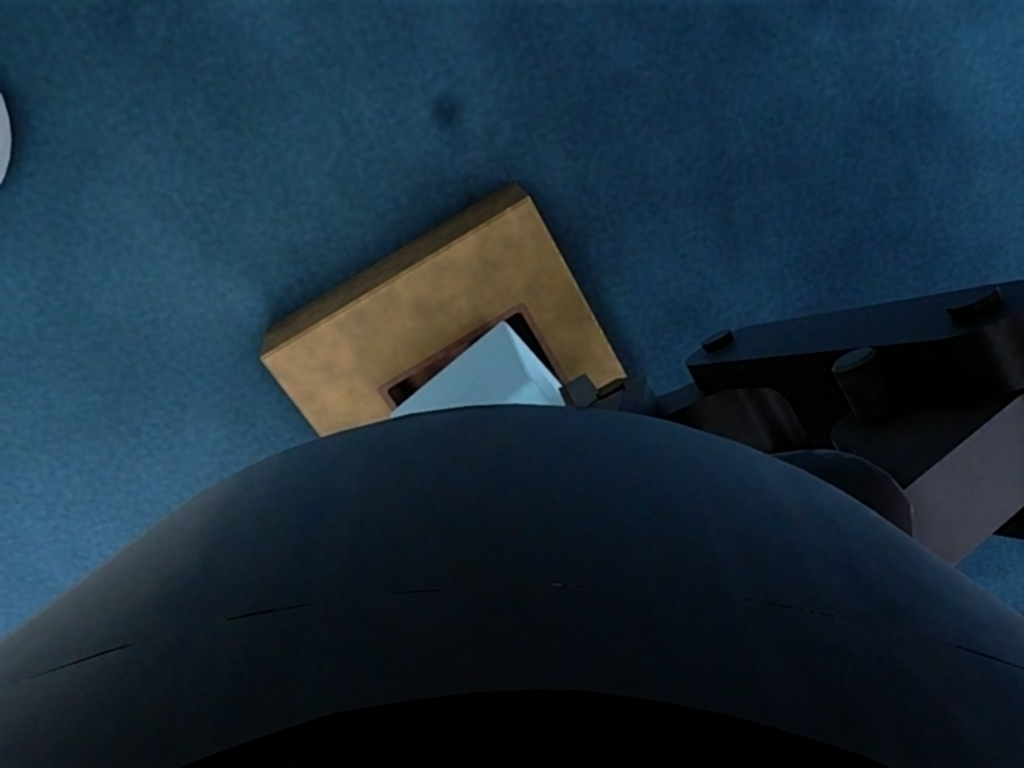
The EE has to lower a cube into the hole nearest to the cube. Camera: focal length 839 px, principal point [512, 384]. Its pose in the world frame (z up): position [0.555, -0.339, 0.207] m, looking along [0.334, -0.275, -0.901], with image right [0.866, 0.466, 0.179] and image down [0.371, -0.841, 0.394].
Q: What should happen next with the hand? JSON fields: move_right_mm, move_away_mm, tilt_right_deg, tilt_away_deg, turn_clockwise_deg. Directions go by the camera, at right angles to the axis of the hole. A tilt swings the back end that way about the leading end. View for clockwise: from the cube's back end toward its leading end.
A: {"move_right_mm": 0.1, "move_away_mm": 0.1, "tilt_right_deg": 1, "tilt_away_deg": 1, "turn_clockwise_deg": 10}
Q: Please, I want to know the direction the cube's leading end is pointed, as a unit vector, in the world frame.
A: [0.02, 0.00, -1.00]
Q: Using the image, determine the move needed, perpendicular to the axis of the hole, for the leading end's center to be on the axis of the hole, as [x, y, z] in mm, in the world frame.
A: [0.1, 0.0, 0.0]
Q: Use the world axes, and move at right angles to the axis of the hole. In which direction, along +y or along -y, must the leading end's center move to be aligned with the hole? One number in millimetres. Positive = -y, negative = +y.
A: 0.0
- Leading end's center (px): [492, 415]
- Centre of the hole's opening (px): [490, 409]
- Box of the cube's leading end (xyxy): [389, 318, 591, 504]
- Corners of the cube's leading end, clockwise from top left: [389, 413], [503, 318], [591, 418], [482, 504]
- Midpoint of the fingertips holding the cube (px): [511, 475]
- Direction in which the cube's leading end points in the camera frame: [-0.16, -0.39, 0.91]
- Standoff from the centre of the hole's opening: 3.8 mm
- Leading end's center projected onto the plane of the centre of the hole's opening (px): [489, 409]
